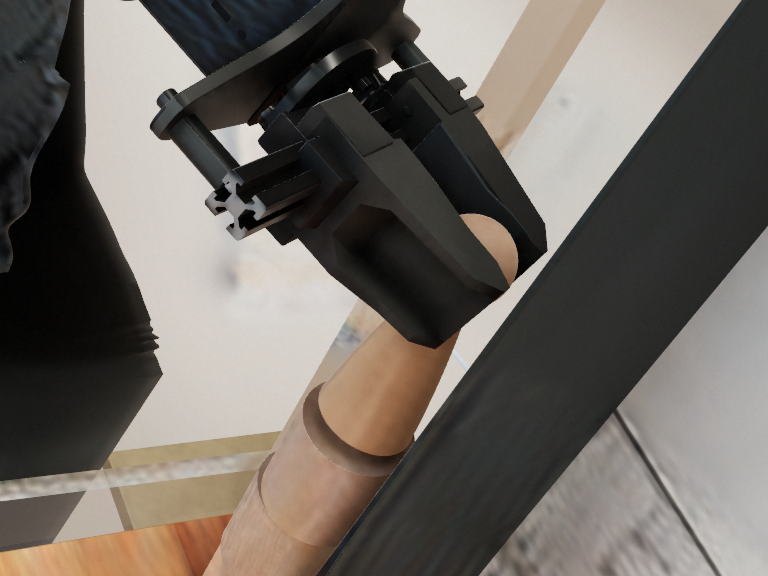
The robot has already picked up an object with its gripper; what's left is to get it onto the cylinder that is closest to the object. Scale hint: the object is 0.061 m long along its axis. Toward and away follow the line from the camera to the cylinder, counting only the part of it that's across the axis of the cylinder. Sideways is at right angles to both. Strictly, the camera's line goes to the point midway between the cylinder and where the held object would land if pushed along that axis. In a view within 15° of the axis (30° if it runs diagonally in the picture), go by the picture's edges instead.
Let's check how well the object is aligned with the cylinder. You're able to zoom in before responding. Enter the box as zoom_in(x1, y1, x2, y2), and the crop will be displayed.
zoom_in(260, 160, 610, 510)
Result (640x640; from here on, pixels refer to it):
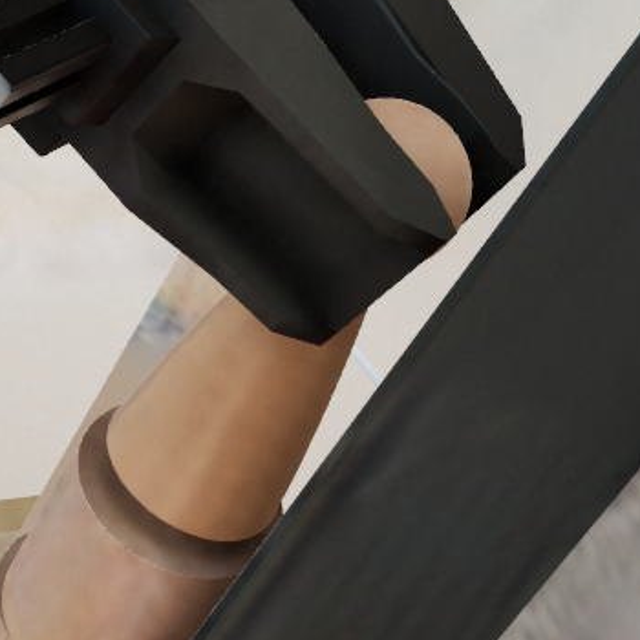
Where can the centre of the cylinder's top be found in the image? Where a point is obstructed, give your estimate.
(181,486)
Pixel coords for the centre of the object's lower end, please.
(191,469)
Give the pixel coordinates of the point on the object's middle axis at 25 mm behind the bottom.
(282,335)
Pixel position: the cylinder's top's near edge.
(138,557)
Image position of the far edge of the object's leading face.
(220,420)
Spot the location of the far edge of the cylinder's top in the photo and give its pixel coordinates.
(222,420)
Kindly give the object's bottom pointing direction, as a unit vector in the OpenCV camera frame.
[-0.45, 0.71, 0.54]
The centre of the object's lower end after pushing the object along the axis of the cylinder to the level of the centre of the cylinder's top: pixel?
(181,485)
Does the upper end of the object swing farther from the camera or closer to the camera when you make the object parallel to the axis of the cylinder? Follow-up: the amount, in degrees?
7° closer
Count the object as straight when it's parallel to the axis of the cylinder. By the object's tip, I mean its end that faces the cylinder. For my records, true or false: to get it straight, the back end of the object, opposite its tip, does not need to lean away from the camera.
True
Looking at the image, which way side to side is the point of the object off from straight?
Left
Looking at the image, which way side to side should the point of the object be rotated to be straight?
Right
